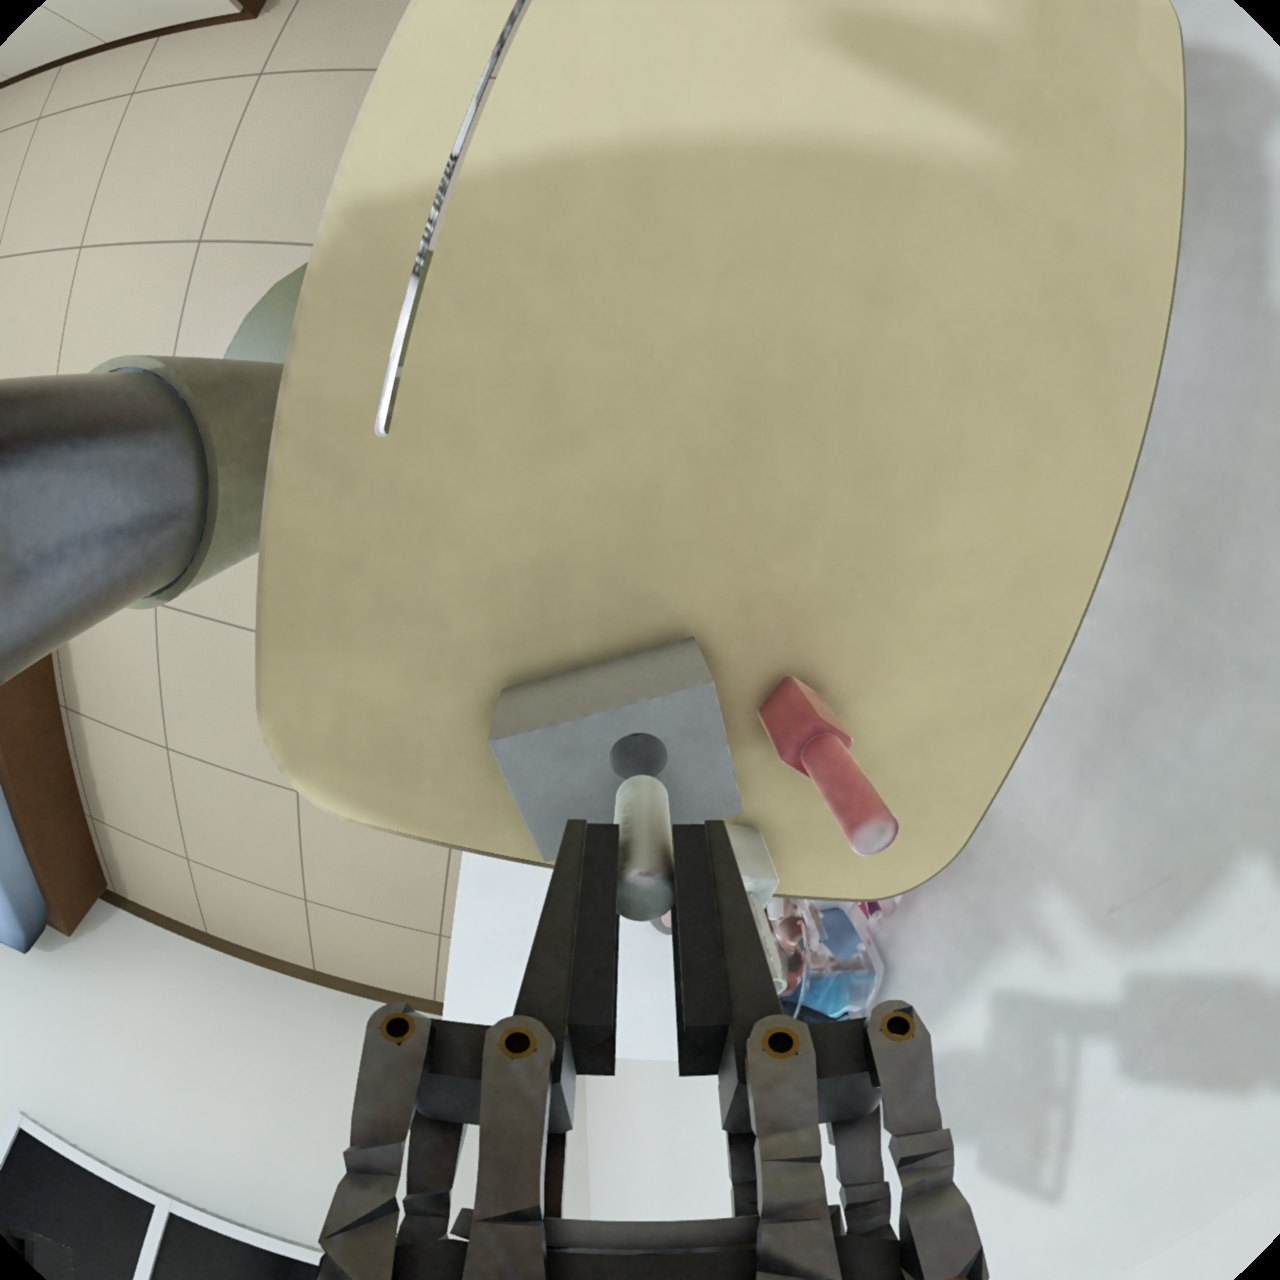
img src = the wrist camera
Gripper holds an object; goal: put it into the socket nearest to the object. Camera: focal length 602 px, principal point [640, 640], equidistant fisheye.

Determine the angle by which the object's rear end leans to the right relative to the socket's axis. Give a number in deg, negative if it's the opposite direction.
-2.6

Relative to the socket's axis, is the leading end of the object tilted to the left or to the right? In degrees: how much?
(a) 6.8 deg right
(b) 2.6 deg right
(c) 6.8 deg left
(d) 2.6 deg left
b

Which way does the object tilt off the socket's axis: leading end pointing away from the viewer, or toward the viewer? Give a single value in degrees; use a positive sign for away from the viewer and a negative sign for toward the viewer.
+8.3

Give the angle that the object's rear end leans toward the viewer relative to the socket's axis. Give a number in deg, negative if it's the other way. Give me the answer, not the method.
+8.3

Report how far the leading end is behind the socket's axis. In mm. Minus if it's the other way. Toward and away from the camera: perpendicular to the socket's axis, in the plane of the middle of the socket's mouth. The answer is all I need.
+0.6

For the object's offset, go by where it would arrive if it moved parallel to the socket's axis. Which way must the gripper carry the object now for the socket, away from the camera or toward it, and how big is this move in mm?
Toward the camera, 0.6 mm.

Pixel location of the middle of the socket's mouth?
[638, 757]

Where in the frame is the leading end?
[642, 795]

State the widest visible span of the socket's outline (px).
59

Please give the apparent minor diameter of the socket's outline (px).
48

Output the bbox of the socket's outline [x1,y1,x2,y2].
[609, 732, 667, 781]

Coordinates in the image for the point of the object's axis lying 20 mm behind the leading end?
[643, 832]

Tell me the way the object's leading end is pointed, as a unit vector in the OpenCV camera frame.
[-0.02, -0.24, 0.97]

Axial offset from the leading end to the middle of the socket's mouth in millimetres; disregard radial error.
19.4 mm

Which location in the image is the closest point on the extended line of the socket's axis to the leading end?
[644, 793]

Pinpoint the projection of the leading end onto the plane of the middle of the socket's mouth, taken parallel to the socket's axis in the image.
[636, 759]
